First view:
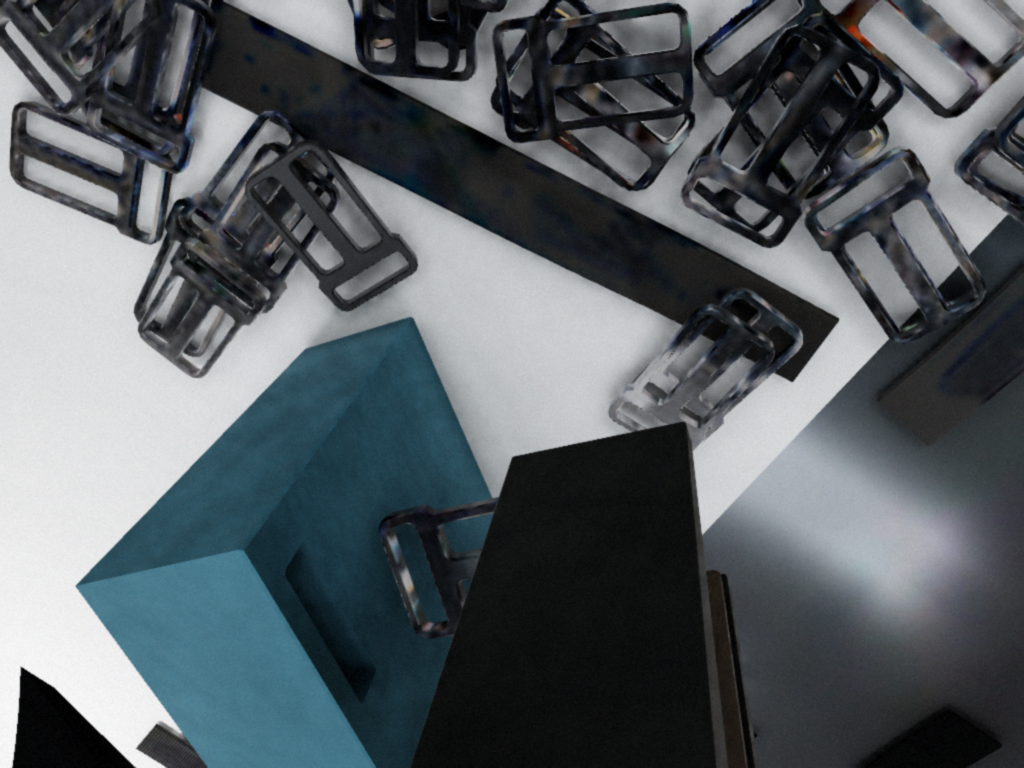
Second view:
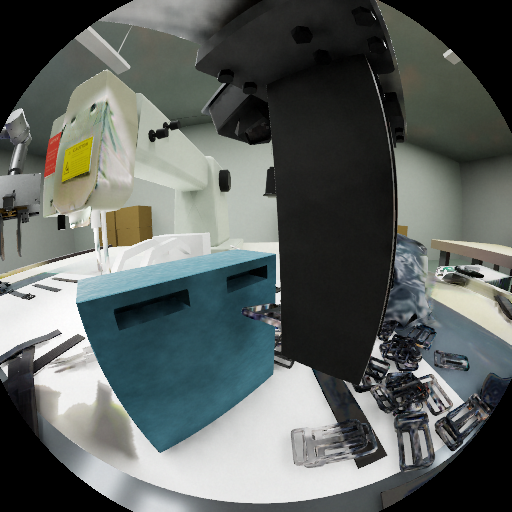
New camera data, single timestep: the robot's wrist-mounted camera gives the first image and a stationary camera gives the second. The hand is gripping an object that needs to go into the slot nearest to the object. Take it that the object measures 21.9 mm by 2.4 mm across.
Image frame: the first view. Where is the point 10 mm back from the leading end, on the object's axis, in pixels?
(453, 568)
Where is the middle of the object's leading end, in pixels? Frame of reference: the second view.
(256, 307)
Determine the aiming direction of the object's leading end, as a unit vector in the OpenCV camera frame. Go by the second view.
[-0.76, -0.11, 0.64]
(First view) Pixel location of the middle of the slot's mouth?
(333, 624)
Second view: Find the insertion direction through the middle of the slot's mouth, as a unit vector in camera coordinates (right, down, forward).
[-0.76, -0.11, 0.64]
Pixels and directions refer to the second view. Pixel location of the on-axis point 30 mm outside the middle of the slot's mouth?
(311, 292)
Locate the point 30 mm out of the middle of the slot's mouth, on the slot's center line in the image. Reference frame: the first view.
(517, 591)
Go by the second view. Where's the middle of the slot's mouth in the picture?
(249, 278)
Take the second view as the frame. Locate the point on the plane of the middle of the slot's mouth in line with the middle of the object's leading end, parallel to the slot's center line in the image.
(246, 303)
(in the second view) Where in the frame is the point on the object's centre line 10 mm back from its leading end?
(275, 313)
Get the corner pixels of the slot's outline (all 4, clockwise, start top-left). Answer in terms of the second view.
(226, 277), (267, 264), (267, 278), (227, 293)
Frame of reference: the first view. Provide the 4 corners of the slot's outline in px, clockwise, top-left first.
(303, 541), (376, 670), (362, 705), (283, 572)
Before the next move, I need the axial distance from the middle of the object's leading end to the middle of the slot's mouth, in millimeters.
6
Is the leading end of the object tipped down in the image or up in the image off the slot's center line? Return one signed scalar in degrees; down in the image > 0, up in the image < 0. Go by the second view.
0
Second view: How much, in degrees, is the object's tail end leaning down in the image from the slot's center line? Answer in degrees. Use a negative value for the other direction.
0
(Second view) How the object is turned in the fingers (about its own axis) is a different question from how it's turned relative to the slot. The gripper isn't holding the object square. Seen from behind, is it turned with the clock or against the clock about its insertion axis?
It's turned with the clock.
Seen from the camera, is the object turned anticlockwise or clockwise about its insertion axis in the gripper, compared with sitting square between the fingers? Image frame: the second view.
Clockwise
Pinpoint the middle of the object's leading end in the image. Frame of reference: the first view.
(397, 579)
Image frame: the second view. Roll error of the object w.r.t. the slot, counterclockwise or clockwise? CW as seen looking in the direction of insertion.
clockwise
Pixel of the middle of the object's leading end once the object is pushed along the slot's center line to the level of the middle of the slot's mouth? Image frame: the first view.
(365, 585)
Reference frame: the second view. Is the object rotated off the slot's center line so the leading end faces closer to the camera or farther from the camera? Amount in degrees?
0°
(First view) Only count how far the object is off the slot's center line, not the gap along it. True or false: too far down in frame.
False
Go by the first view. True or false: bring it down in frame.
True
